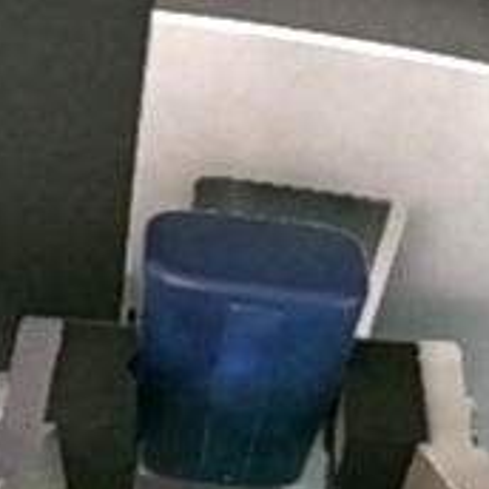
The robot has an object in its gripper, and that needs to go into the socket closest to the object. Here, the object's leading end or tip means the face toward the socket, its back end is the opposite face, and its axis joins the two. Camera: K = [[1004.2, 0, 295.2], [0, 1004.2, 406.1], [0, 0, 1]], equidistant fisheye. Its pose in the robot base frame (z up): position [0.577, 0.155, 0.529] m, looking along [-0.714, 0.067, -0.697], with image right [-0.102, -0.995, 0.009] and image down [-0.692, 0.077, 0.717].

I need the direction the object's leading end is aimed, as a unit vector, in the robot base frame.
[0.09, -0.02, -1.00]
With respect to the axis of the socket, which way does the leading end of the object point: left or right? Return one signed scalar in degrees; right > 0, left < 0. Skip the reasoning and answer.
0
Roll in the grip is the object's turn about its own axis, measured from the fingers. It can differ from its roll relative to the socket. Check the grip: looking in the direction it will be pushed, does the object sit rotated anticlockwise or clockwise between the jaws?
It sits rotated clockwise between the jaws.
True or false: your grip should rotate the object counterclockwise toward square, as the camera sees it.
True
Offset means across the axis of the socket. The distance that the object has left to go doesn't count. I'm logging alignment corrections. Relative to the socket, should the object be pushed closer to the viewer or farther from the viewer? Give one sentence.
It should be pushed farther from the viewer.
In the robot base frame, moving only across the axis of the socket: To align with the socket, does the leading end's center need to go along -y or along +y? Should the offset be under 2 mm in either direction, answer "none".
-y
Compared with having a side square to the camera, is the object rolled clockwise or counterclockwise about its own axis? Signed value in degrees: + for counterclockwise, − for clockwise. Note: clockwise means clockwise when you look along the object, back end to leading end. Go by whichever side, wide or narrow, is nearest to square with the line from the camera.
-5
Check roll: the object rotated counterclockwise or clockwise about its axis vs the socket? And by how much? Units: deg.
1 degree counterclockwise
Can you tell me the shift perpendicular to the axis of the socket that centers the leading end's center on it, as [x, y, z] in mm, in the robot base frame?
[-4.2, -4.6, 0.0]
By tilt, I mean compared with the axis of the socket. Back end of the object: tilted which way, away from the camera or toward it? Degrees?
Away from the camera, 5°
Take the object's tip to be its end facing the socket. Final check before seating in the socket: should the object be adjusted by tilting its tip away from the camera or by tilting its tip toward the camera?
It should be adjusted by tilting its tip 5° away from the camera.
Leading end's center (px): [236, 323]
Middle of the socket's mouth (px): [277, 310]
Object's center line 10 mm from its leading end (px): [233, 384]
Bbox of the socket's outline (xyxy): [165, 172, 410, 422]
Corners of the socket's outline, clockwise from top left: [195, 172], [410, 203], [343, 422], [165, 401]
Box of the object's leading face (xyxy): [149, 201, 347, 422]
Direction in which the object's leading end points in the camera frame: [0.00, -0.78, 0.63]
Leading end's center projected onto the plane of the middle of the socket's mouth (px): [238, 289]
